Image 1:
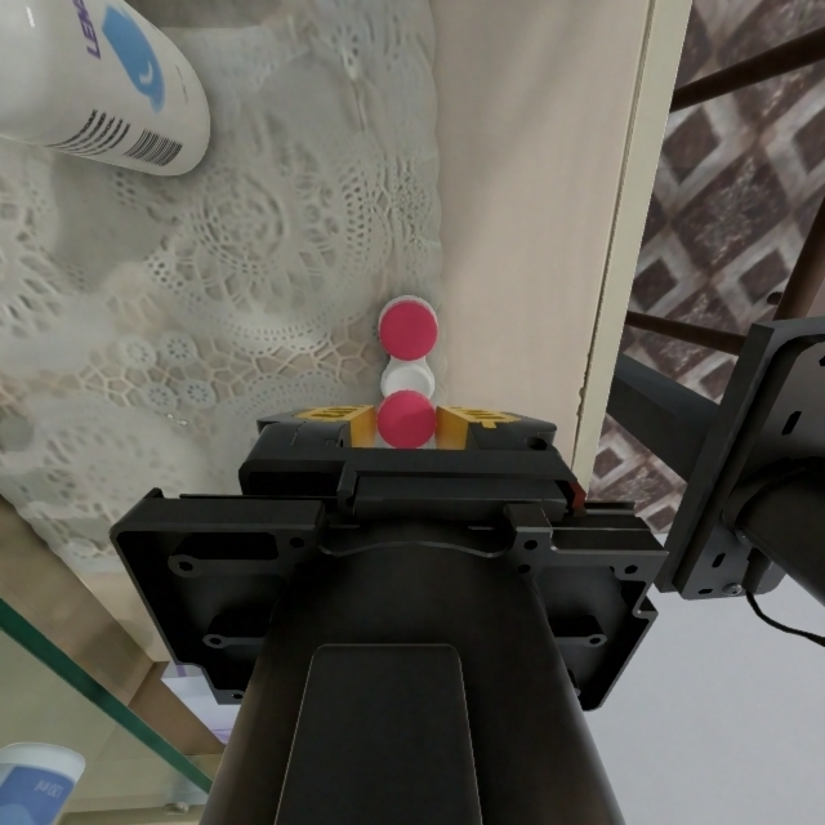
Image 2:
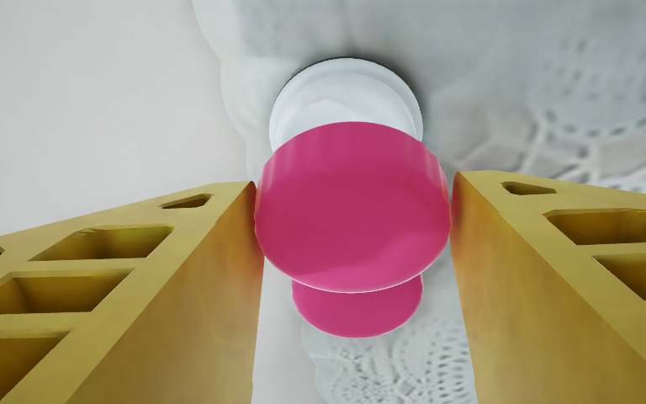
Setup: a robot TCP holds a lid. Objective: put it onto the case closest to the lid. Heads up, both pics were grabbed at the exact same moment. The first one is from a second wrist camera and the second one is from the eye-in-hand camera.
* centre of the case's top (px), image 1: (407,389)
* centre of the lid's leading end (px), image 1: (406,417)
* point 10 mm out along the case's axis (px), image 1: (408,397)
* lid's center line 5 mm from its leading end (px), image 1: (406,421)
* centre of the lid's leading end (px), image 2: (351,196)
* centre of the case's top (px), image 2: (345,149)
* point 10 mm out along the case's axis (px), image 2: (346,179)
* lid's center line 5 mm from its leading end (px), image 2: (352,220)
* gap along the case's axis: 0.0221 m
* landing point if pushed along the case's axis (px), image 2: (348,125)
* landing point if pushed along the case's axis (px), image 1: (406,397)
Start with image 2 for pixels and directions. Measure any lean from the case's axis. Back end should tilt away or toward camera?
toward
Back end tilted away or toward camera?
away
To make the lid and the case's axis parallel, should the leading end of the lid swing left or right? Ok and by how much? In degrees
0°
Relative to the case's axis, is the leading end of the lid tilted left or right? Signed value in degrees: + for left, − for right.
0
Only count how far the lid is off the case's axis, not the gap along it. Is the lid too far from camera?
No
